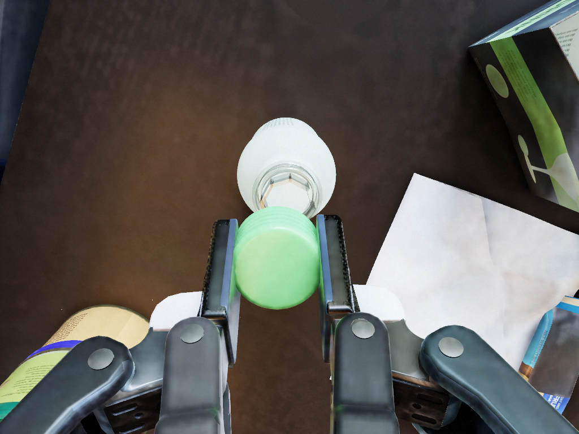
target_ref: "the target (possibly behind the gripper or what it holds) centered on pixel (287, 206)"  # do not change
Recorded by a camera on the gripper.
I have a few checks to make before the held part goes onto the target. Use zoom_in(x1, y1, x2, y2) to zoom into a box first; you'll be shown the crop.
zoom_in(140, 130, 330, 320)
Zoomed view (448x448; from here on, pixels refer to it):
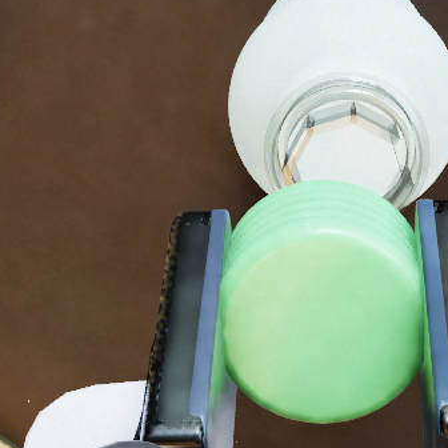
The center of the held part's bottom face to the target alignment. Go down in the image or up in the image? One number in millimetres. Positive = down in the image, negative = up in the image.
-4.3
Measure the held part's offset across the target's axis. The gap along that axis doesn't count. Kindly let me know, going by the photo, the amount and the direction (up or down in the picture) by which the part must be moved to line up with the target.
Up, 4.3 mm
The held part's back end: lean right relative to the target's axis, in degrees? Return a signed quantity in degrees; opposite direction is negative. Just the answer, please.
0
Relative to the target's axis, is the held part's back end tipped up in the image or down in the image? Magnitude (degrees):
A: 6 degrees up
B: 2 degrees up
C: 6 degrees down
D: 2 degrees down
C
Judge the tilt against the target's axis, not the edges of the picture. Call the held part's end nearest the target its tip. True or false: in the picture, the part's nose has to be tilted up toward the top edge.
False
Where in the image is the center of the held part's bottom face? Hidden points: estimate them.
(323, 271)
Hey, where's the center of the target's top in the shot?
(347, 180)
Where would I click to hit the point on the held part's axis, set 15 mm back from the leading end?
(322, 321)
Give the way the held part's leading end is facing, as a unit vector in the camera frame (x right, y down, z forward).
[-0.01, -0.33, 0.94]
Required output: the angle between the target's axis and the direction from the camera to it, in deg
13 degrees
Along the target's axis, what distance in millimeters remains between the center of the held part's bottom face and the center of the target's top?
Hard to tell when looking along the axis: roughly 22 to 42 mm. A look from the side would help.
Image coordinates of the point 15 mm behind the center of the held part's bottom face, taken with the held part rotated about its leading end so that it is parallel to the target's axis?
(322, 309)
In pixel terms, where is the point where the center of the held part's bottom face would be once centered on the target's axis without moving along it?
(349, 238)
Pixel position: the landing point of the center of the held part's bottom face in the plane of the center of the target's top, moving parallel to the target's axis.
(326, 207)
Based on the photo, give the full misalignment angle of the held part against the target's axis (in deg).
6 degrees
